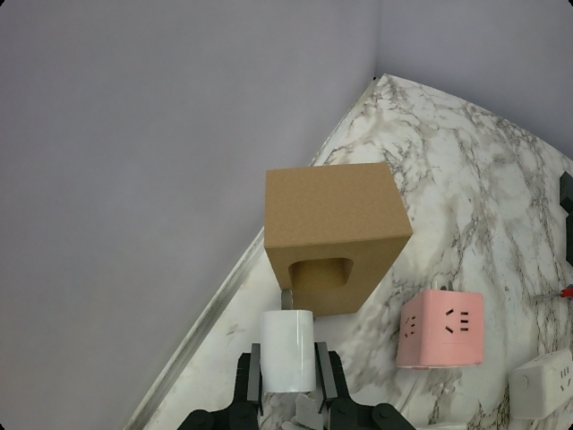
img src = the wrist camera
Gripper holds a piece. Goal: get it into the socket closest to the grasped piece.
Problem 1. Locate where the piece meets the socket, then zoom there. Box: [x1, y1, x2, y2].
[180, 190, 420, 430]
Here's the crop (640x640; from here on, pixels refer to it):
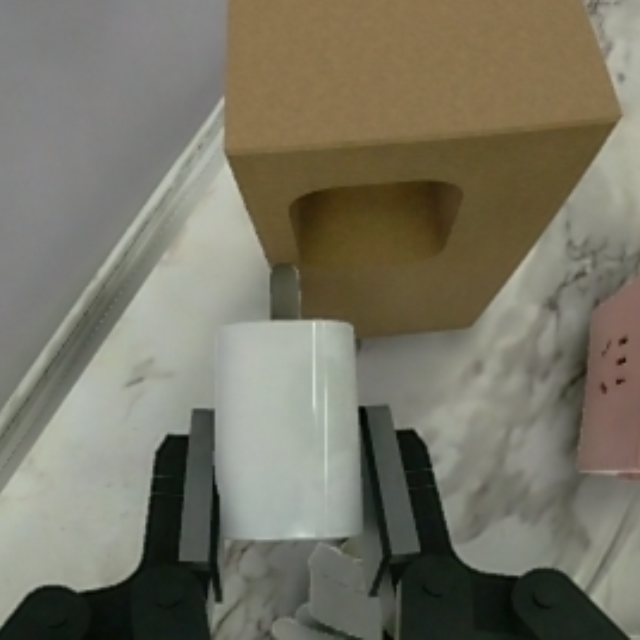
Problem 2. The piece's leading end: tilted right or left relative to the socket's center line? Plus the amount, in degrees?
0.4° right
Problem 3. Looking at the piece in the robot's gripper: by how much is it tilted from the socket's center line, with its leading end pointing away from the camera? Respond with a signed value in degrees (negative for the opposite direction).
0.2
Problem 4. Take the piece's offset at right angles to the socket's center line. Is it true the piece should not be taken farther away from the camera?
Yes
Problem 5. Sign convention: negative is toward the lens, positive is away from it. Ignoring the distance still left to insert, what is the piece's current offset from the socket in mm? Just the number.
22.1
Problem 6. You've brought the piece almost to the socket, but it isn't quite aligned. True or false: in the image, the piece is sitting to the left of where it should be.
True
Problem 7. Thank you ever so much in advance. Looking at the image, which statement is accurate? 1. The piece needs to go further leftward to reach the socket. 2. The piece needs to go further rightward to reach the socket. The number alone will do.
2
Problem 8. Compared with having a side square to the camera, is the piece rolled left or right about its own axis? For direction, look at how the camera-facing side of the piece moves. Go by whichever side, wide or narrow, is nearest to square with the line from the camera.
left
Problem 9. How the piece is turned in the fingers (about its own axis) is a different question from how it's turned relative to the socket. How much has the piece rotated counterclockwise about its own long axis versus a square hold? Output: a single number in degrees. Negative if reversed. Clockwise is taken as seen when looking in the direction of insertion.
5.4
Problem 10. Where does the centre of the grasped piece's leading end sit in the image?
(285, 272)
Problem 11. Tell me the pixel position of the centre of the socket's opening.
(374, 232)
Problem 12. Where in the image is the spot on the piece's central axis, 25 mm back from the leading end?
(288, 381)
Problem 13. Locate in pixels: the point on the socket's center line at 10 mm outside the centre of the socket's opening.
(378, 281)
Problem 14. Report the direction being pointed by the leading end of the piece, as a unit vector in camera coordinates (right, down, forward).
[-0.02, -0.82, 0.58]
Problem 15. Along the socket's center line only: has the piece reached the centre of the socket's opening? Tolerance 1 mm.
yes
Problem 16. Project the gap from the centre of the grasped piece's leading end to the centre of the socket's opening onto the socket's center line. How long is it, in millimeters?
0.3 mm
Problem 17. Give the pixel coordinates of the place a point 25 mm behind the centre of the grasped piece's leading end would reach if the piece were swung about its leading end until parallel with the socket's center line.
(288, 381)
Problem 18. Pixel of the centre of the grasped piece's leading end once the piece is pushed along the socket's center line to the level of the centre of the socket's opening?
(285, 271)
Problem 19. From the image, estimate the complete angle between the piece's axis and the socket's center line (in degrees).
0.4
